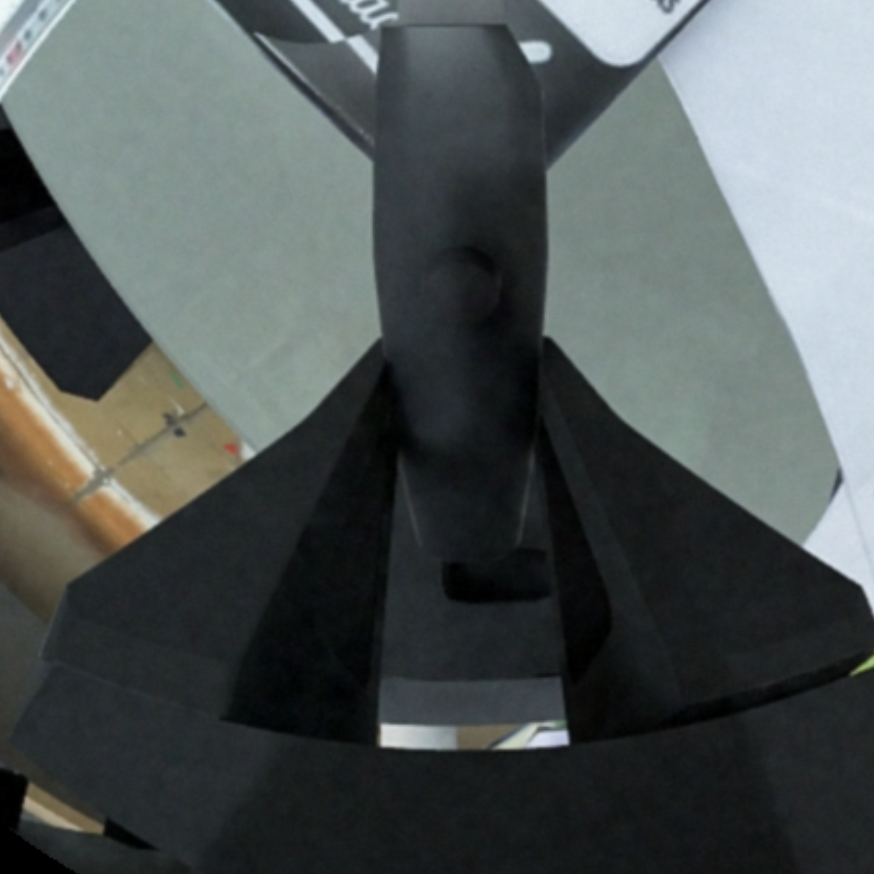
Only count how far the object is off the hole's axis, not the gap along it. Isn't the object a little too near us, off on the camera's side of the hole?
No
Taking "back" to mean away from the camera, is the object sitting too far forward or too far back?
too far back
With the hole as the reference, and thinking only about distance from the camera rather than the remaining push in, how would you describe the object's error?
Further from the camera than the target
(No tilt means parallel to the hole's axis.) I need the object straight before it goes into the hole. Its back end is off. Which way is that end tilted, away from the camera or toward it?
Toward the camera.
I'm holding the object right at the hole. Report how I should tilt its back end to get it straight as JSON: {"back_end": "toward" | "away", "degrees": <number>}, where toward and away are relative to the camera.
{"back_end": "away", "degrees": 14}
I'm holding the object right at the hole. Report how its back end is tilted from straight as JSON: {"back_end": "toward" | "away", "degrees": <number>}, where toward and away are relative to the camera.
{"back_end": "toward", "degrees": 14}
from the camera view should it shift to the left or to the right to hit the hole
to the right
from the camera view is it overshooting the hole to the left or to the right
to the left
